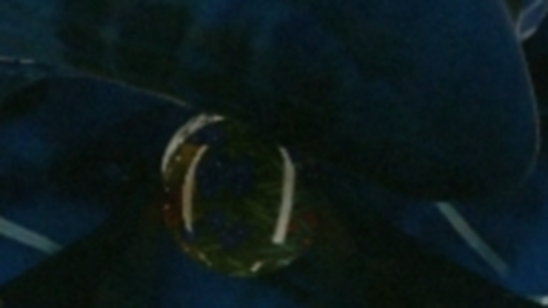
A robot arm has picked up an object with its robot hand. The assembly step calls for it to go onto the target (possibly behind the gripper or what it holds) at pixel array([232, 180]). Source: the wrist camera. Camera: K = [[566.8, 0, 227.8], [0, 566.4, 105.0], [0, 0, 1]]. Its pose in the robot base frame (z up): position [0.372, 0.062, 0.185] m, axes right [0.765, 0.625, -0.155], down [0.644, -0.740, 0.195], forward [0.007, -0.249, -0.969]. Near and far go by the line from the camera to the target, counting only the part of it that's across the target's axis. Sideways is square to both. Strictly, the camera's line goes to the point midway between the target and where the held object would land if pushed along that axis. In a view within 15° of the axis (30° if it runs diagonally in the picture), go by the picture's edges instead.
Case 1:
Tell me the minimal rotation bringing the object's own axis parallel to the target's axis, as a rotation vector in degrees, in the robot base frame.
[5, -6, 0]
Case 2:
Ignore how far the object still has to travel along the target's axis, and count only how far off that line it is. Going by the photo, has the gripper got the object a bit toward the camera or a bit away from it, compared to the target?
A bit toward the camera, 1.8 mm.
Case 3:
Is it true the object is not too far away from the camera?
Yes
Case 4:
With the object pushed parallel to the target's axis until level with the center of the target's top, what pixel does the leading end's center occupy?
(248, 180)
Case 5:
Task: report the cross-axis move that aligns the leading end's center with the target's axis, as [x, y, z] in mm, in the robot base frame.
[-3.6, -3.1, 0.0]
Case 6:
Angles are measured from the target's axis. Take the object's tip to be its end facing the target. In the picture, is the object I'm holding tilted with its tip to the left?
Yes
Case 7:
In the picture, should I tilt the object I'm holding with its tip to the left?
No
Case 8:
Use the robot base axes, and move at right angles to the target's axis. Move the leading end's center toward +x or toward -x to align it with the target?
-x
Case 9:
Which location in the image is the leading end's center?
(242, 196)
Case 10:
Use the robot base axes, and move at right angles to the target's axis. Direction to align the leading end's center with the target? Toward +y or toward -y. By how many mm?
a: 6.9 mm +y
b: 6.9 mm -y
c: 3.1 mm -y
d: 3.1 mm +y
c
